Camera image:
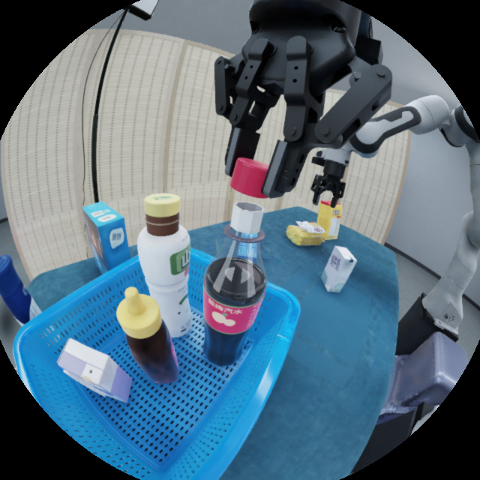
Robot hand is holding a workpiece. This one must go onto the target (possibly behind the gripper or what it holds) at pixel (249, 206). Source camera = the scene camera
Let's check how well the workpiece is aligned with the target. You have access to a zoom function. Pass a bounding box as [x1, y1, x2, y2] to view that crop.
[210, 130, 310, 230]
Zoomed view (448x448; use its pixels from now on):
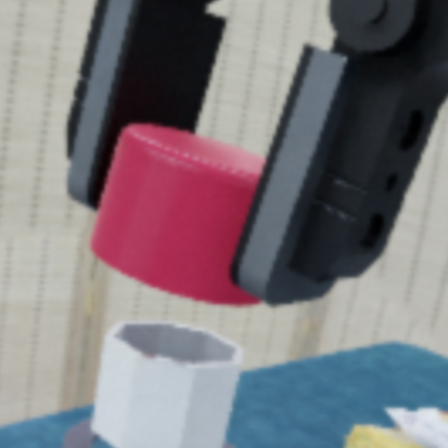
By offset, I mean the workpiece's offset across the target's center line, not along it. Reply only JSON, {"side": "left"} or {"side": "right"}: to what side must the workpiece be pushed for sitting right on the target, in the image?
{"side": "right"}
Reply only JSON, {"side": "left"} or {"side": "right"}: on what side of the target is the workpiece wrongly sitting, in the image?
{"side": "left"}
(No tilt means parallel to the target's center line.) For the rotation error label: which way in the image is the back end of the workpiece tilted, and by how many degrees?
Right, 8°
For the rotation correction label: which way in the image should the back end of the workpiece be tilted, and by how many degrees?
Left, 8°
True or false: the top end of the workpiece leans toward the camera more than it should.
True
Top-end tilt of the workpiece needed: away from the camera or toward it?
The top end needs tilting 5° away from the camera.
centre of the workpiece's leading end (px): [178, 265]
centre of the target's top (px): [176, 342]
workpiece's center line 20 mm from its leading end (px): [216, 152]
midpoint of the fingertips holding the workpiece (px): [206, 207]
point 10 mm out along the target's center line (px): [186, 286]
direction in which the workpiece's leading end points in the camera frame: [-0.27, 0.79, 0.54]
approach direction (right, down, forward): [-0.15, 0.87, 0.47]
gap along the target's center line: 14.0 mm
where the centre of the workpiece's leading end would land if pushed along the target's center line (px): [164, 344]
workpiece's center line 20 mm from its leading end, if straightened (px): [199, 147]
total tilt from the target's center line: 9°
